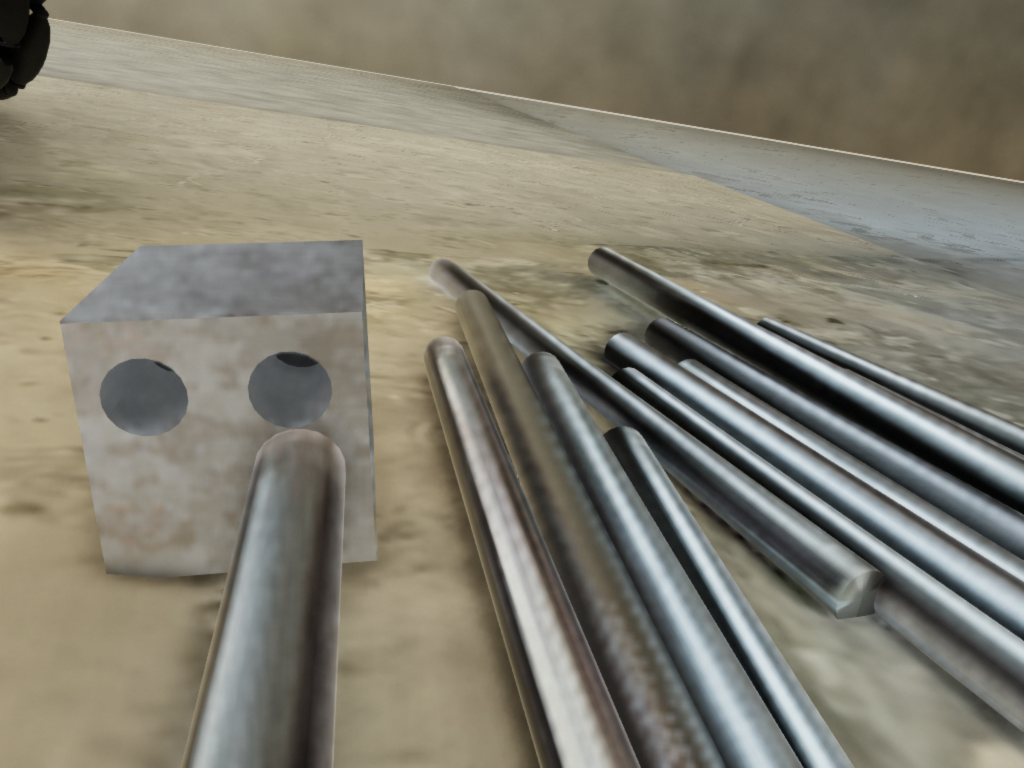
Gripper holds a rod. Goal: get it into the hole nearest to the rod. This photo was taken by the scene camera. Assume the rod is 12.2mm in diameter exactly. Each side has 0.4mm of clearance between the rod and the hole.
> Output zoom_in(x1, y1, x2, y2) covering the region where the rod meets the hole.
zoom_in(180, 320, 580, 720)
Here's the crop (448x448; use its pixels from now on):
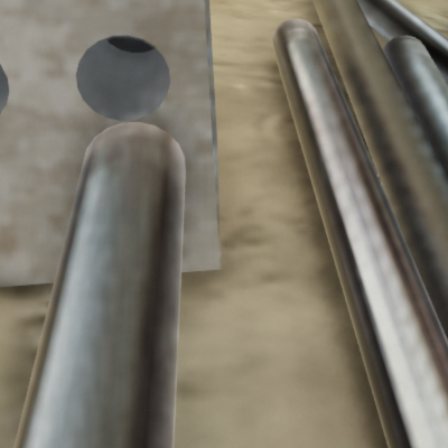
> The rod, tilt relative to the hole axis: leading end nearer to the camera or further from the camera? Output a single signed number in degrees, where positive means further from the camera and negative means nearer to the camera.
-2
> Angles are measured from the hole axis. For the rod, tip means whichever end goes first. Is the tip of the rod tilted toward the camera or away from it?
toward
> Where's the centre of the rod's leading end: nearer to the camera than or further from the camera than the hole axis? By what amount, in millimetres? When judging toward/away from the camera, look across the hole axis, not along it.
1.8 mm further
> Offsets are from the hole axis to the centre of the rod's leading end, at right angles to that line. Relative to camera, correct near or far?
Near
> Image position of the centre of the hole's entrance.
(123, 78)
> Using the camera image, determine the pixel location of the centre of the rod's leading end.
(135, 163)
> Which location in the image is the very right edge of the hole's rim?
(169, 86)
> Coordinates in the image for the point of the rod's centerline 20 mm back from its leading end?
(122, 252)
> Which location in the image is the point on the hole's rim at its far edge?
(116, 120)
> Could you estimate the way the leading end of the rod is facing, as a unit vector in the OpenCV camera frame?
[-0.15, -0.39, 0.91]
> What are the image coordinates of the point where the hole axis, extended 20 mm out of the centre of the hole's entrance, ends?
(112, 136)
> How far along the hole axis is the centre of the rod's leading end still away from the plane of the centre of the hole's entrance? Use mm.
23.1 mm
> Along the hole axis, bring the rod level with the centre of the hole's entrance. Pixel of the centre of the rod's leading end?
(145, 93)
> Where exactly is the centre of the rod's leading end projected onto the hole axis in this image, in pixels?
(110, 146)
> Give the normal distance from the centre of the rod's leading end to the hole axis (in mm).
3.8
